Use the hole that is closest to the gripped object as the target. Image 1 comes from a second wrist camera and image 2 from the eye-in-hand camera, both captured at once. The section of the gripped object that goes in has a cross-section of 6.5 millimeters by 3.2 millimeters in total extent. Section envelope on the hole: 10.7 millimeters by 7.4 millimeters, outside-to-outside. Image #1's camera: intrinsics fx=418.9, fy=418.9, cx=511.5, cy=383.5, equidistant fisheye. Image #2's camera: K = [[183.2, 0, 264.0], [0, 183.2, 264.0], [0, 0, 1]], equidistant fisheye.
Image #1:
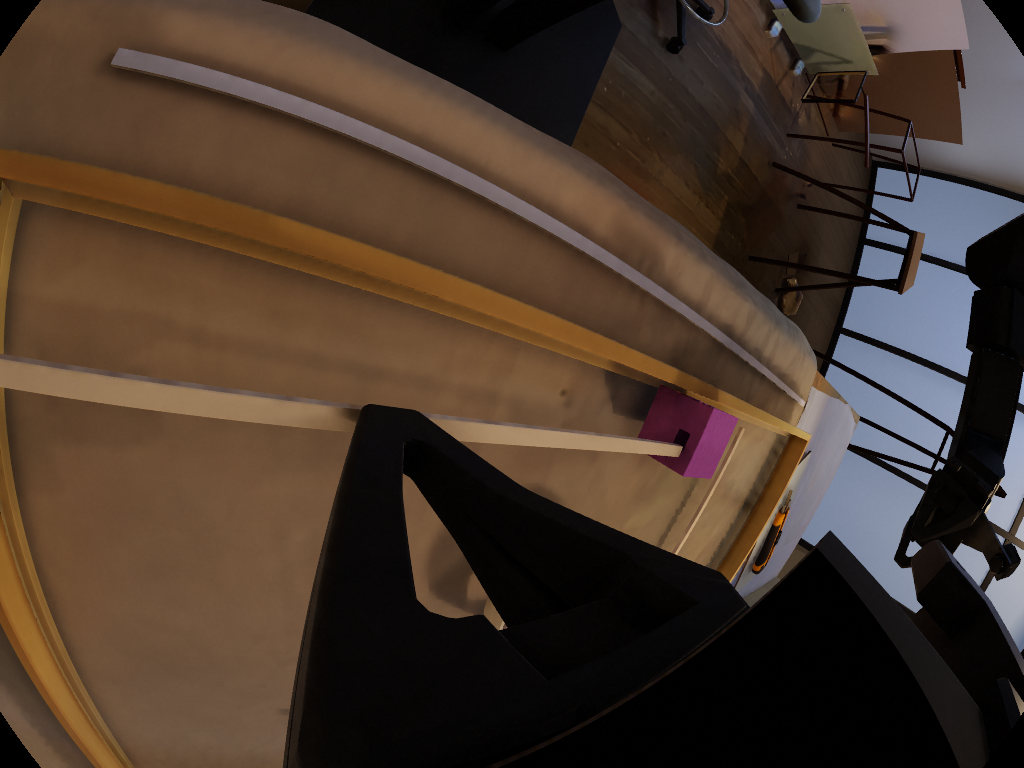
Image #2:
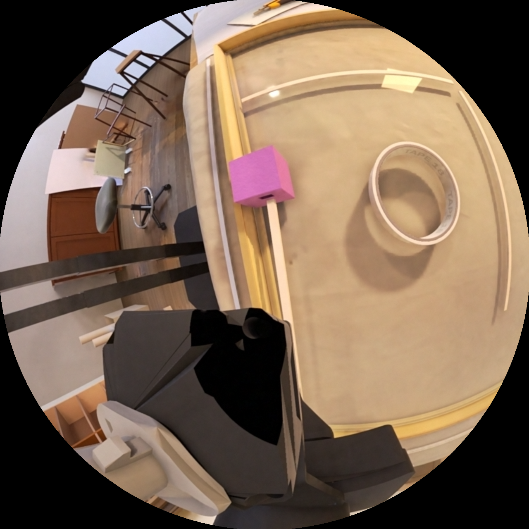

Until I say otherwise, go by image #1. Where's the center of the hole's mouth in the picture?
(680, 440)
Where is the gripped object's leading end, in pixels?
(678, 450)
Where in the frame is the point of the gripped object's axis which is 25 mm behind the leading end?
(654, 449)
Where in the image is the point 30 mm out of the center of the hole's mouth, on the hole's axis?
(649, 433)
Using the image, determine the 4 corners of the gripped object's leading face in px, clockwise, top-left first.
(678, 443), (683, 446), (678, 457), (673, 454)
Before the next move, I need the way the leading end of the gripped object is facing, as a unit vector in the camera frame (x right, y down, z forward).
[0.75, 0.15, 0.65]
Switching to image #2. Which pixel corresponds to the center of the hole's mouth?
(266, 196)
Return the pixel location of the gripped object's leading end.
(270, 200)
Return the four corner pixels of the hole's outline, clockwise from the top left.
(257, 197), (271, 194), (274, 196), (261, 199)
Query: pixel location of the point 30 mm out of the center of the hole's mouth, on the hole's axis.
(273, 236)
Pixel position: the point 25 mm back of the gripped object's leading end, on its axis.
(277, 234)
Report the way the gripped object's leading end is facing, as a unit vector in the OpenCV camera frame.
[-0.17, -0.99, 0.01]
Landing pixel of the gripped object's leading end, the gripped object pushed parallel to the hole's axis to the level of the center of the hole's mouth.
(269, 194)
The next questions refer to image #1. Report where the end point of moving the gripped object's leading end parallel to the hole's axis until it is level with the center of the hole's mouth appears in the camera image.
(682, 451)
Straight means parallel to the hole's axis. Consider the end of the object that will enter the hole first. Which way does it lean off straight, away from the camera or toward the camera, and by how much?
Away from the camera, 4.3°
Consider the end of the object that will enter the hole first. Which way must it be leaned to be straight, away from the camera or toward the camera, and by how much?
Toward the camera, 4.3°
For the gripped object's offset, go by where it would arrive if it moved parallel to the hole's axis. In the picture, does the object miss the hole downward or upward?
It misses downward in the picture.
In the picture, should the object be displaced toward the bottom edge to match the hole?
No
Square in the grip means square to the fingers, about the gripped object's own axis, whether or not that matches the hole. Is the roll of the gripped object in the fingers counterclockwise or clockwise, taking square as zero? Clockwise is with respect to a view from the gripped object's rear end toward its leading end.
Counterclockwise
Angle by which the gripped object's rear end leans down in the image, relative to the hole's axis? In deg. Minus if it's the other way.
3.4
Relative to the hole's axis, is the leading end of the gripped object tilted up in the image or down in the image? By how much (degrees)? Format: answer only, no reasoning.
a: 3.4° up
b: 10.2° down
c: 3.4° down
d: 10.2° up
a
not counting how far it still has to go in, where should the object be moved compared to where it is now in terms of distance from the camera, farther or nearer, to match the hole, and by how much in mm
farther, 2.3 mm
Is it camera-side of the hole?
Yes.
